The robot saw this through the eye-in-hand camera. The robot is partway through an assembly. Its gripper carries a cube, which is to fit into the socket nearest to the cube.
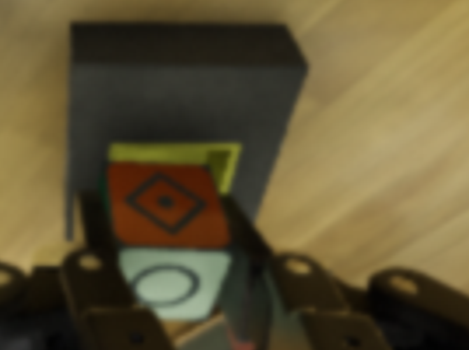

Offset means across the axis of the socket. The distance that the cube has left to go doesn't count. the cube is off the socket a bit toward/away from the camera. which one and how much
toward, 5.9 mm
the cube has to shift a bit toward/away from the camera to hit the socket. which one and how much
away, 5.9 mm
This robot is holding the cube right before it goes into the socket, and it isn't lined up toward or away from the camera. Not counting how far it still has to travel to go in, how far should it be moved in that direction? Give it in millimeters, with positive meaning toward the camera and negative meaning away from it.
-5.9 mm
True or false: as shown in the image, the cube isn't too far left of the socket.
False
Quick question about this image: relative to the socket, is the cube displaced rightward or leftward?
It's displaced leftward.
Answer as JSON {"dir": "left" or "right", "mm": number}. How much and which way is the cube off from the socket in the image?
{"dir": "left", "mm": 6.4}
